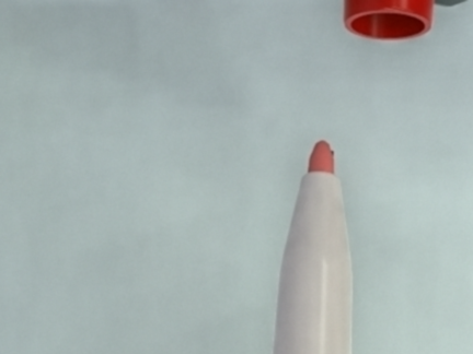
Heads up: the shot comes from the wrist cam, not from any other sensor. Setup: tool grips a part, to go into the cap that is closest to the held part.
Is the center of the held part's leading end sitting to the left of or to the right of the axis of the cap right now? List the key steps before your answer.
Leading end at [323, 141], cap at [387, 25]
Gap along the axis ≈ 15.3 mm
Pushed straight in, it lands at [327, 3]
Its miss has a component of 61.1 px left
Scale that way ≈ 8.74 px/mm
Offset = 61.1 / 8.74 = 7.0 mm
Answer: Left
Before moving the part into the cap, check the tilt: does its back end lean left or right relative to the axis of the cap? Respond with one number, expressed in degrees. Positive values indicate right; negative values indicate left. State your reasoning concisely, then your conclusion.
Leading end at [323, 141]
20 mm back along its center line: [314, 316]
If it were straight, that would be at [317, 320]
The difference has a component of 2.7 px left
At about 9.03 px/mm, that's 2.7 / 9.03 = 0.3 mm
Its back end leans asin(0.3 / 20) = 1° that way, so its leading end points right
Answer: -1
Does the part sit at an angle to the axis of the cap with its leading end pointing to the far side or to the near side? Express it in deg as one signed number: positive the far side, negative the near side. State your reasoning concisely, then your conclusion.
Leading end at [323, 141]
20 mm back along its center line: [314, 316]
If it were straight, that would be at [317, 320]
The difference has a component of 2.0 px to the near side
At about 0.71 px/mm, that's 2.0 / 0.71 = 2.8 mm
Its back end leans asin(2.8 / 20) = 8° that way, so its leading end points to the far side
Answer: 8
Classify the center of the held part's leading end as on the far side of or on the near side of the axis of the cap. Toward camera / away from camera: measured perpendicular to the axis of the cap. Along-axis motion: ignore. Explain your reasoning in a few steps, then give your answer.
Leading end at [323, 141], cap at [387, 25]
Gap along the axis ≈ 15.3 mm
Pushed straight in, it lands at [327, 3]
Its miss has a component of 20.1 px to the near side
Scale that way ≈ 3.08 px/mm
Offset = 20.1 / 3.08 = 6.5 mm
Answer: Near side
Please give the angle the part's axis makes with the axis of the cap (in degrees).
8°
